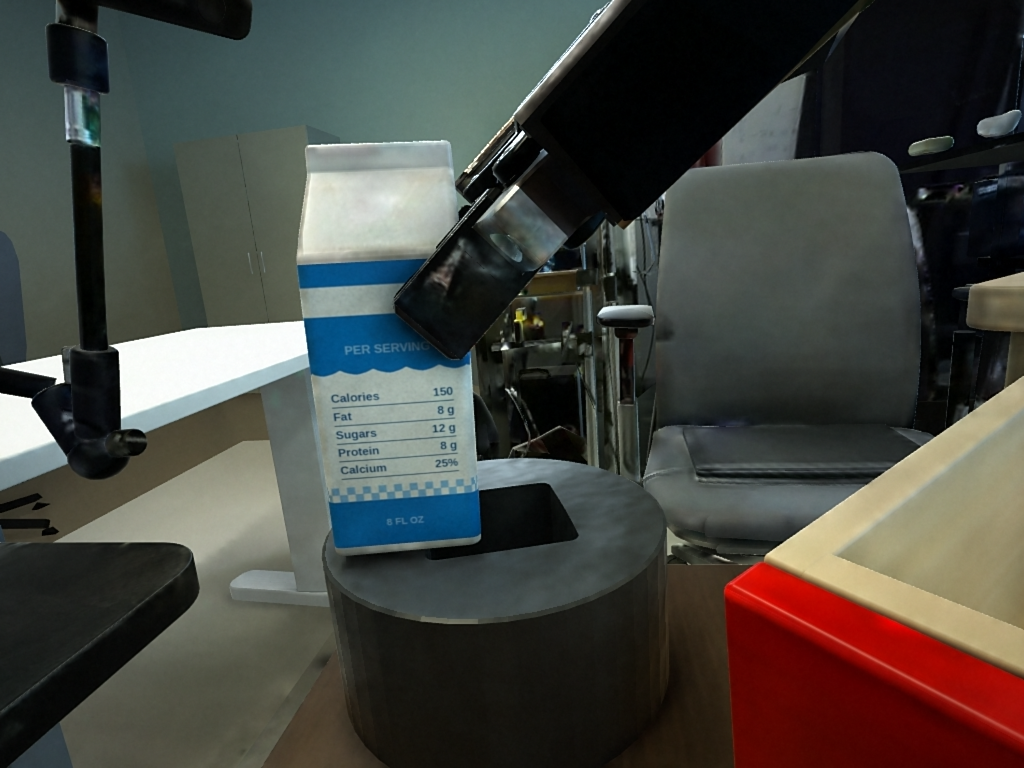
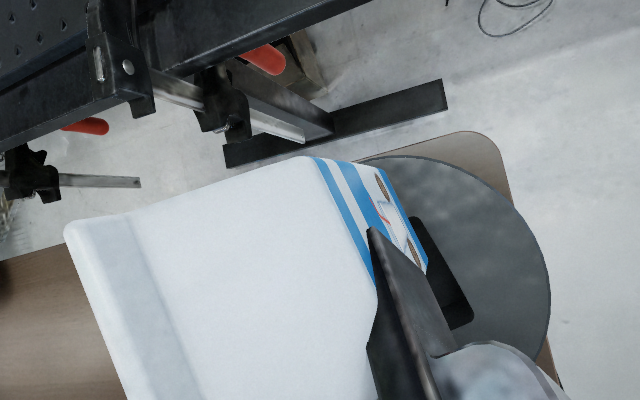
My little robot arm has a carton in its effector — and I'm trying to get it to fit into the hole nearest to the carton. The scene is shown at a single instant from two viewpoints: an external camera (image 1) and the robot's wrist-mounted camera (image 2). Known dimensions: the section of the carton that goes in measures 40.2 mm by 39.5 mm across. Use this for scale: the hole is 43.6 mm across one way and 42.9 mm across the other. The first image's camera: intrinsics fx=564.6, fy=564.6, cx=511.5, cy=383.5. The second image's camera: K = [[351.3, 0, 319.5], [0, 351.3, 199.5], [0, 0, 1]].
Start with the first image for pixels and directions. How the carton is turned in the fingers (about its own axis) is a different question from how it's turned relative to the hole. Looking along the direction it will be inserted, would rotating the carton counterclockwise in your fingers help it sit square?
Yes
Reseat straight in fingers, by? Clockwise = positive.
-7.8°
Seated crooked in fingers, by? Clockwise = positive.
+7.8°
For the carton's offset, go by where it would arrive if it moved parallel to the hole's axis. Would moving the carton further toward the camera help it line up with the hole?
No
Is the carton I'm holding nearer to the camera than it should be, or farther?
It's nearer than it should be.
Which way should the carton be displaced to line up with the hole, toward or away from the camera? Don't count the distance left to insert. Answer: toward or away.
away
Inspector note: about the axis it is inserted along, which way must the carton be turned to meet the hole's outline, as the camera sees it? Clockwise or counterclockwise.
counterclockwise
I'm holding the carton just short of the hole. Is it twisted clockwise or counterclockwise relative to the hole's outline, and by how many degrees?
Clockwise, 3.7 degrees.
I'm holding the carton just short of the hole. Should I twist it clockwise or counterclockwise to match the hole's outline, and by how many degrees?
Counterclockwise, 3.7 degrees.
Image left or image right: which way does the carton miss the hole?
Image left
